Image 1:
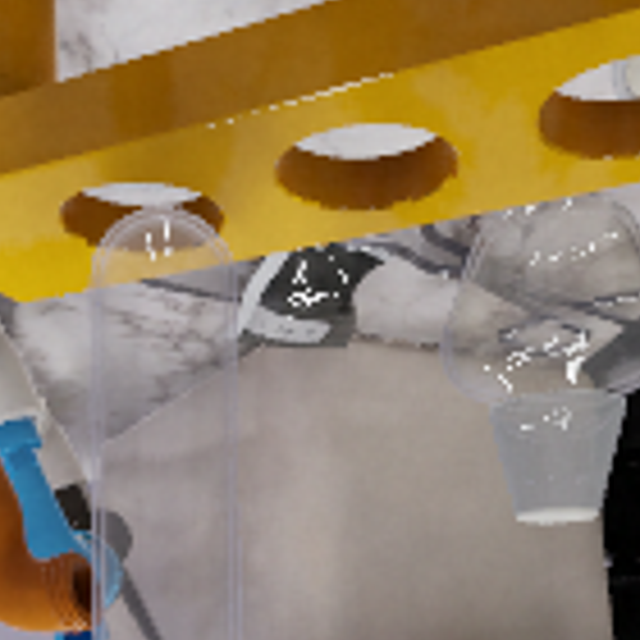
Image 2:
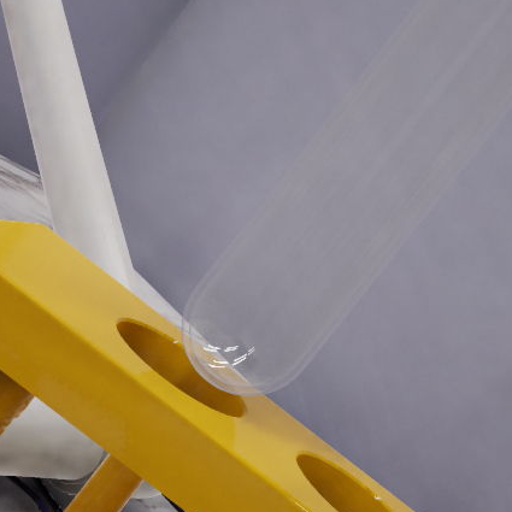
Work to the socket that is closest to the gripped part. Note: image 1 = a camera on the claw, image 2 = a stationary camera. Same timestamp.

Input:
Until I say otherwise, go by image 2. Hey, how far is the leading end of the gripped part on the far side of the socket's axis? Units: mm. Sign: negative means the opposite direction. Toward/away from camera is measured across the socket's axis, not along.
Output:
1.2

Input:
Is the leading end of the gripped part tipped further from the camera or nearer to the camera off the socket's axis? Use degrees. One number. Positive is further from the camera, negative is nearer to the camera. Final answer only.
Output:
0

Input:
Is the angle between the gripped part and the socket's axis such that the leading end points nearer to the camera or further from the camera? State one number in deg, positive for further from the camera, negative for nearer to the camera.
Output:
0

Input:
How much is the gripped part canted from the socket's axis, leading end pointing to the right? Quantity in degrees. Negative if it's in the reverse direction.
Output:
0
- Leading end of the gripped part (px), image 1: (162, 213)
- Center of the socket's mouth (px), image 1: (142, 221)
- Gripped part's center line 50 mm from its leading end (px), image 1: (167, 589)
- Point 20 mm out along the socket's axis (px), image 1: (144, 368)
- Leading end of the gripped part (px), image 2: (209, 380)
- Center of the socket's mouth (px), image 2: (183, 367)
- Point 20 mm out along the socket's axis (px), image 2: (267, 257)
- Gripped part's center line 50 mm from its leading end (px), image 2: (423, 106)
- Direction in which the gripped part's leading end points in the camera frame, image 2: [-0.62, 0.78, 0.07]
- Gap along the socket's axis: 0.4 mm
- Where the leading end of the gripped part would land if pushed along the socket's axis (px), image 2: (207, 382)
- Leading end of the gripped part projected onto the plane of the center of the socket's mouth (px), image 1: (162, 210)
